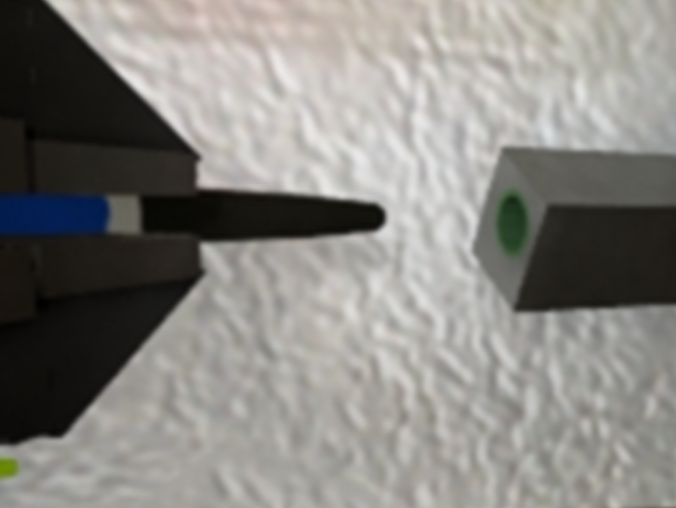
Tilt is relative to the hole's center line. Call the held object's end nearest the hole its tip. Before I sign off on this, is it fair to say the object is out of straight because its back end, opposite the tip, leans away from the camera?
No
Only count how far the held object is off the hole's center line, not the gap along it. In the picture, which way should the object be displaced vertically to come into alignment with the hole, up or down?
Down
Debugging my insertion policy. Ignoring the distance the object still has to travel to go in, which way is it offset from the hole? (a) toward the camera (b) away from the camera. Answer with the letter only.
b
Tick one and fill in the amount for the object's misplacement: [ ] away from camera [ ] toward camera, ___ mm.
Away from camera, 4.1 mm
